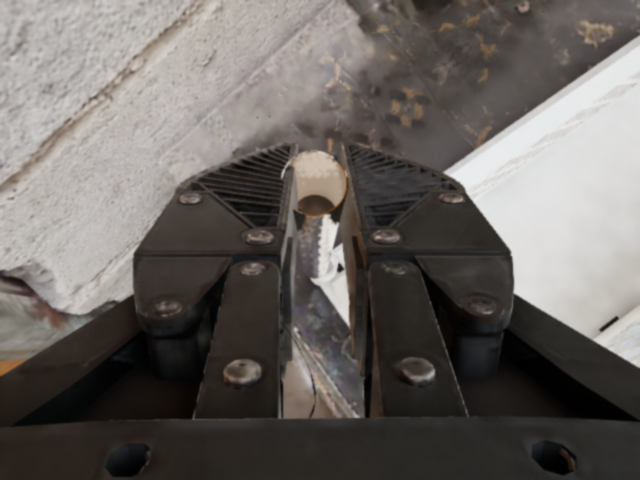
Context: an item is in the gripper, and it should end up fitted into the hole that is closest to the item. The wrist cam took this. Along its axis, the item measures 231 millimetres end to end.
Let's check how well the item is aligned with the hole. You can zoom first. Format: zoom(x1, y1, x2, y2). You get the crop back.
zoom(250, 230, 350, 330)
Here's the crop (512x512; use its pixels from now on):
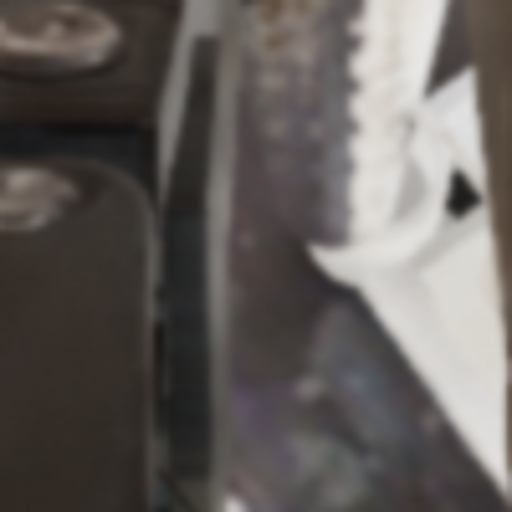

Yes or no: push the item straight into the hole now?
No. Swing the item's back end 4° toward the top of the picture, pivoting on its lower end. Shift the item 5 mm to the right and 4 mm toward the top of the picture. Then guide it straight in.
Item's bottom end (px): (336, 189)
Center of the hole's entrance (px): (374, 165)
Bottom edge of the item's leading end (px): (336, 249)
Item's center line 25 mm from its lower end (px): (336, 172)

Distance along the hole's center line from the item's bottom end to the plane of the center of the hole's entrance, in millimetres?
Unclear when looking along the axis: roughly 0 to 10 mm. A side view would settle it.
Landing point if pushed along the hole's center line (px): (336, 195)
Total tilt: 4°
